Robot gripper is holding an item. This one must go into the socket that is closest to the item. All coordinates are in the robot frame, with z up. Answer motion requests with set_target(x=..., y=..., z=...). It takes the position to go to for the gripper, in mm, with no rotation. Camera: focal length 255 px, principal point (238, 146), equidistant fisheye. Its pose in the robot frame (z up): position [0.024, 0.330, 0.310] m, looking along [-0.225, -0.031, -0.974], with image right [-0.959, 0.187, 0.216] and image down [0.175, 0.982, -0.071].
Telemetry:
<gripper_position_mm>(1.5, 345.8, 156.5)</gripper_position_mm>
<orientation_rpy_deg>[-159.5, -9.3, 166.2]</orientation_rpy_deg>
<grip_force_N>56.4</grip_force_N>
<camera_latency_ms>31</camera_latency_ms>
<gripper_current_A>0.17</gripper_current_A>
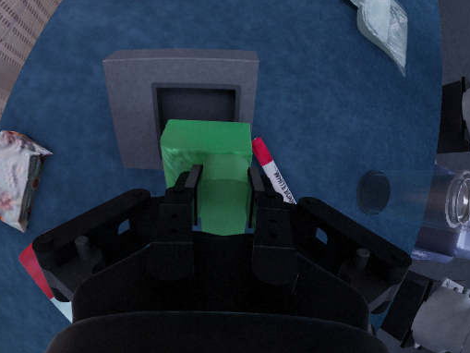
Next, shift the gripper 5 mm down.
set_target(x=1.5, y=345.8, z=151.5)

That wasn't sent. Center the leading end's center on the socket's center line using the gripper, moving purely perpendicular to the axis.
set_target(x=11.9, y=332.3, z=163.6)
